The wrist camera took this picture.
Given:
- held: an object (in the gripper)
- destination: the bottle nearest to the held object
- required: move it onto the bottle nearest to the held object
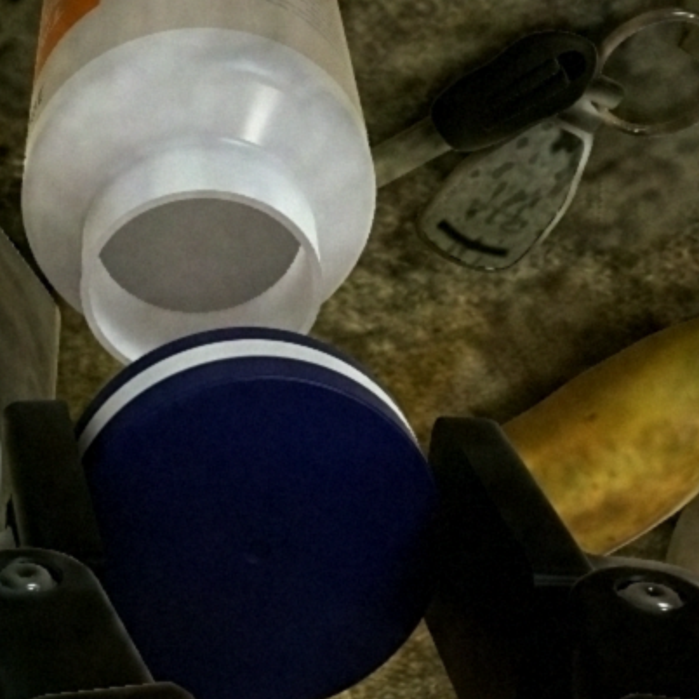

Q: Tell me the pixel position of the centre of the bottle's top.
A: [200, 292]
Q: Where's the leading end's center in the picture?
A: [237, 496]
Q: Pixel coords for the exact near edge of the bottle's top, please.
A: [194, 188]
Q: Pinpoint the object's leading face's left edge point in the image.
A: [56, 512]
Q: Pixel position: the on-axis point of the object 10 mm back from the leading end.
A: [251, 537]
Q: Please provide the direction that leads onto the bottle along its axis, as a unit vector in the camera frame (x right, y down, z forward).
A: [0.08, -0.59, 0.80]
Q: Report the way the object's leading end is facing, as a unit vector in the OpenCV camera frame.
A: [0.00, -0.32, 0.95]
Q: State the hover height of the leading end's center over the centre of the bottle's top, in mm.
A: 40 mm
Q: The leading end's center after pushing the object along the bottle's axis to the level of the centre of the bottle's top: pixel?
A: [223, 286]
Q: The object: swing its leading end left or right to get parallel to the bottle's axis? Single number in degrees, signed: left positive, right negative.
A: -7
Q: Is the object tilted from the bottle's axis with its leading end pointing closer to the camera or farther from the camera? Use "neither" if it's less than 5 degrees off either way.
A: Farther
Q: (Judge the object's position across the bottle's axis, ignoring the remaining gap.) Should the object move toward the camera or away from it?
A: away
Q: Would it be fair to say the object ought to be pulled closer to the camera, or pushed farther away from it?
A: pushed
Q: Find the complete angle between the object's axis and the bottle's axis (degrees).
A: 19 degrees
